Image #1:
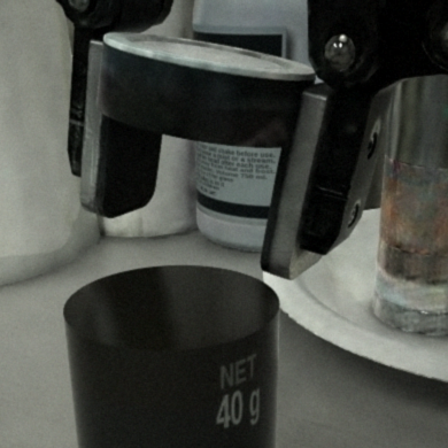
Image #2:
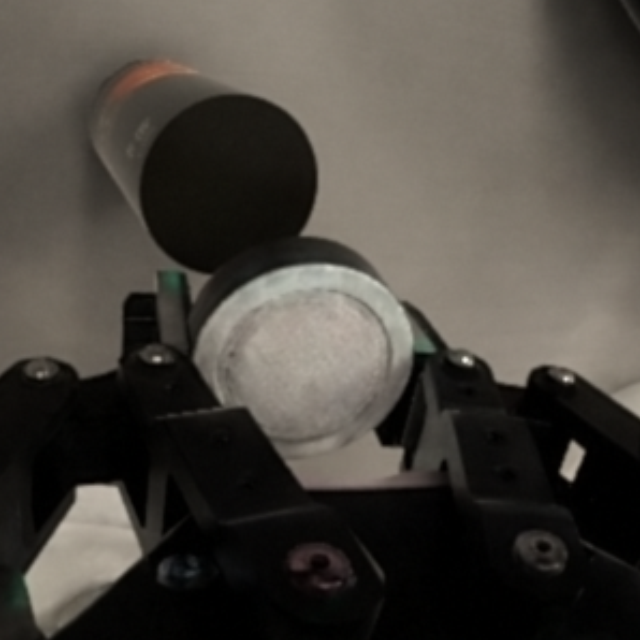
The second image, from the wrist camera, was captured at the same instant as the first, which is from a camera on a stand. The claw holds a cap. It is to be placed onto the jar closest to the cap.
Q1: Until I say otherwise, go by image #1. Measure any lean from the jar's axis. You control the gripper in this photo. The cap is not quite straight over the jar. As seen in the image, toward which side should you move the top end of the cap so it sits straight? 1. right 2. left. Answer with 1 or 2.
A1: 2
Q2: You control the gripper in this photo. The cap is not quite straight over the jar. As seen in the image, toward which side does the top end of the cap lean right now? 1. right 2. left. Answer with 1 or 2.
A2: 1
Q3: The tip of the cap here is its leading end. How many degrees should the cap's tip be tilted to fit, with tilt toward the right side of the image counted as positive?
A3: 10°
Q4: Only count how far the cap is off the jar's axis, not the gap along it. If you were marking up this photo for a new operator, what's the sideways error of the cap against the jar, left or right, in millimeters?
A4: Right, 6.5 mm
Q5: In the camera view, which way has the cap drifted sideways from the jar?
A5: To the right
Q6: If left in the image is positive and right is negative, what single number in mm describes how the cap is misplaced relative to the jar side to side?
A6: -6.5 mm
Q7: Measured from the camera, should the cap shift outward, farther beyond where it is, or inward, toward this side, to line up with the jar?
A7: Inward
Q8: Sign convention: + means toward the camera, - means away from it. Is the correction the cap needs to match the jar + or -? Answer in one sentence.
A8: The correction is +.
